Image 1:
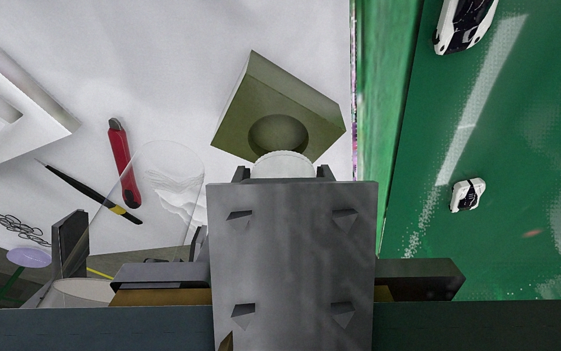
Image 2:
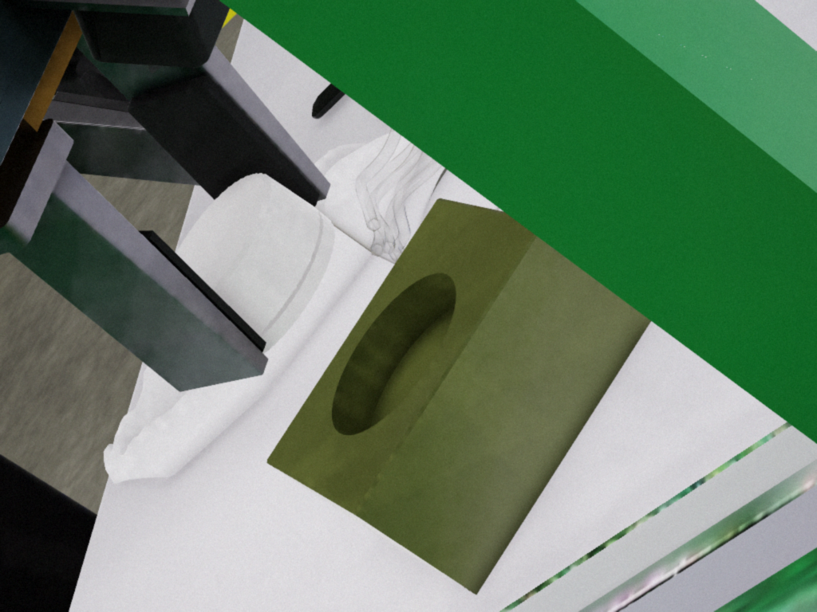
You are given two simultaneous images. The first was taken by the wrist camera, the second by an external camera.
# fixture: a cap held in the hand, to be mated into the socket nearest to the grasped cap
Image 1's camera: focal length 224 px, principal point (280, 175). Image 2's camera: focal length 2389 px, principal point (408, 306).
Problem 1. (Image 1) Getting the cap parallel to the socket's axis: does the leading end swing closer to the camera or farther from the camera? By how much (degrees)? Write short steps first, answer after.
If it were straight, the cap would be seen about 48° from end-on
It's seen about 47° from end-on
Its tail end leans 48 - 47 = 1° closer to the camera, so its leading end points farther from the camera
Answer: 1° closer

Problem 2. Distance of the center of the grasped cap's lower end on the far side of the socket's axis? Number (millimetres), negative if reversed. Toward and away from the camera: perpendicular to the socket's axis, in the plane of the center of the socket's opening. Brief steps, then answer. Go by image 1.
Image 1: leading end at (282, 174), socket at (278, 140)
Image 2: leading end at (278, 291), socket at (392, 353)
Let g be the gap along the axis, d the offset away from image 1's camera, and s the offset to the right in image 1
s ≈ 3.4 mm
In image 1 it looks 20.0 mm out along the axis: 0.64 g + 0.77 d - 0.01 s = 20.0
In image 2 it looks 27.9 mm out along the axis: 0.93 g + 0.3 d - 0.22 s = 27.9
Solving: g = 30.6 mm, d = 0.6 mm
Answer: 0.6

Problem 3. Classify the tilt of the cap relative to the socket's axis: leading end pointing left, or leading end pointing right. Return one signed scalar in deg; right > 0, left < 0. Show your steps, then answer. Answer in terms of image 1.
Leading end at (282, 174)
10 mm back along its center line: (283, 186)
If it were straight, that would be at (282, 186)
The difference has a component of 0.4 px right
At about 1.73 px/mm, that's 0.4 / 1.73 = 0.2 mm
Its tail end leans asin(0.2 / 10) = 1° that way, so its leading end points left
Answer: -1
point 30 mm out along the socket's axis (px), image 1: (277, 172)
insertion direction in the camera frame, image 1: [0.01, -0.75, 0.66]
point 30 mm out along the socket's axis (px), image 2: (287, 279)
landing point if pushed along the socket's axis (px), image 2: (386, 366)
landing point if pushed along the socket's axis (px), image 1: (283, 141)

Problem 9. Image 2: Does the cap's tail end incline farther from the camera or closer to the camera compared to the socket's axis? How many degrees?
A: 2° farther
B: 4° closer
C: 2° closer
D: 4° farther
C

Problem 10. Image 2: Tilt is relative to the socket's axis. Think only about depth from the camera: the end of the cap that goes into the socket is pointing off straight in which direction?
Away from the camera
